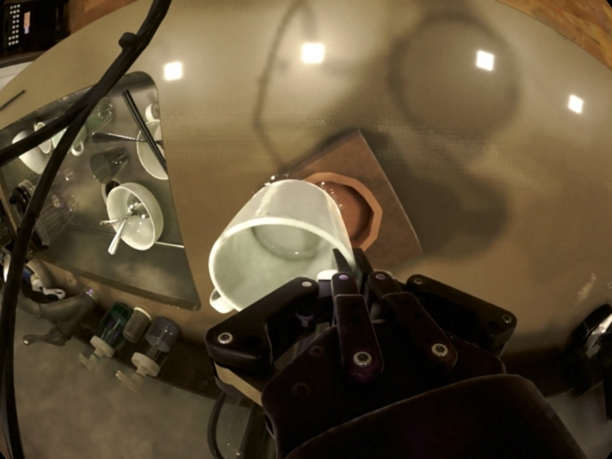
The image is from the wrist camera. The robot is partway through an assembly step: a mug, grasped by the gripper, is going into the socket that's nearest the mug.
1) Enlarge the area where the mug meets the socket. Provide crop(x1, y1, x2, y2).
crop(140, 100, 420, 380)
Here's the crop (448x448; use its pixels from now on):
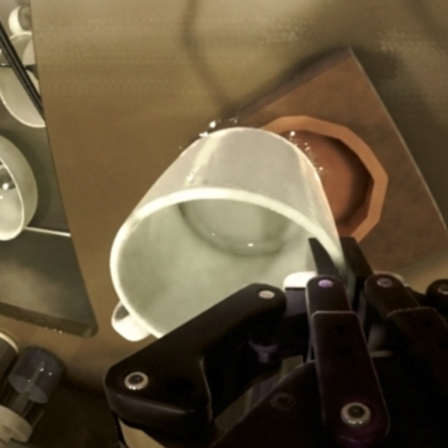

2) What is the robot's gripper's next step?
Tilt the mug's tail end 4° left, pivoting on its leading end. Move the mug 31 mm right and 15 mm away from the camera. Then slide it straight in.

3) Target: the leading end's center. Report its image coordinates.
(247, 192)

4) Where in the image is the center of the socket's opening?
(304, 195)

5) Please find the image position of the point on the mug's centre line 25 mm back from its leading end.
(241, 221)

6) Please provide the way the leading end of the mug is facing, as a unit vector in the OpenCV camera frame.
[0.07, -0.56, 0.83]

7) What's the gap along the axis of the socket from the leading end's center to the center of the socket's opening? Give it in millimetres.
36 mm

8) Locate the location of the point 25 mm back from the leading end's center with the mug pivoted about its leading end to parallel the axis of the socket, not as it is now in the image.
(237, 219)

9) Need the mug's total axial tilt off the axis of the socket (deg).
5
